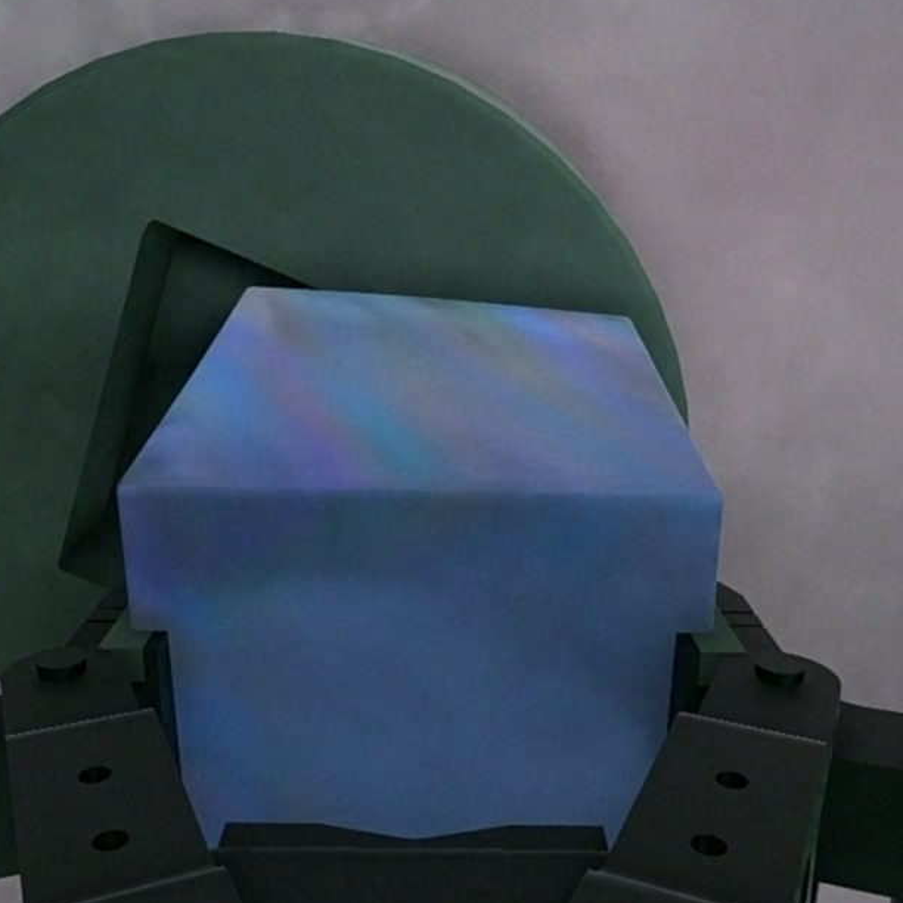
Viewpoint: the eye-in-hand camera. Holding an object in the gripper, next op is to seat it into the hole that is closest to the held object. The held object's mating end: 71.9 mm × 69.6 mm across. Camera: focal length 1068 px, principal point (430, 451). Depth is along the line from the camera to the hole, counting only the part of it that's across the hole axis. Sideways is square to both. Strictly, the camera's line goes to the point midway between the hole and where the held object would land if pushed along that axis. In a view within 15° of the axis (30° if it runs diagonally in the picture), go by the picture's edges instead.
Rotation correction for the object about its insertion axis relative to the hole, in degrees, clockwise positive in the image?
+19
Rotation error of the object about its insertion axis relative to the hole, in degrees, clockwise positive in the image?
-19
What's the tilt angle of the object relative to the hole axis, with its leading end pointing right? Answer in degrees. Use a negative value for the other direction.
-4
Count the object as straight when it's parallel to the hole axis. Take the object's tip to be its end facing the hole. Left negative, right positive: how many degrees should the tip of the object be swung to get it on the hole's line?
4°
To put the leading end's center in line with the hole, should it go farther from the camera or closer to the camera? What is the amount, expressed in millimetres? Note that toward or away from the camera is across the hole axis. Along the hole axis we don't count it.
farther, 12 mm
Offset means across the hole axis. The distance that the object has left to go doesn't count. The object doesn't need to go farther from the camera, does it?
Yes, it does.
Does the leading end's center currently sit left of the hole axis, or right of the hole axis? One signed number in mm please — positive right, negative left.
+29
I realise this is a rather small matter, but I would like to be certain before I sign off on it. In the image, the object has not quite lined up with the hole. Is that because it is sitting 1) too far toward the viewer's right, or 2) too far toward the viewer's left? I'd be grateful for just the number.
1
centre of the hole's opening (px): (271, 473)
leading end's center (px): (433, 485)
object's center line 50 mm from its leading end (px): (432, 623)
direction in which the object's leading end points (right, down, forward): [0.01, -0.36, 0.93]
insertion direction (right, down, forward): [0.07, -0.35, 0.93]
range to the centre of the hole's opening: 20.7 cm
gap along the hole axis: 5 mm
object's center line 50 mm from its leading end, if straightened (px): (408, 620)
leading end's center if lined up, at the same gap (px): (266, 482)
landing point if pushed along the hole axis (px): (435, 476)
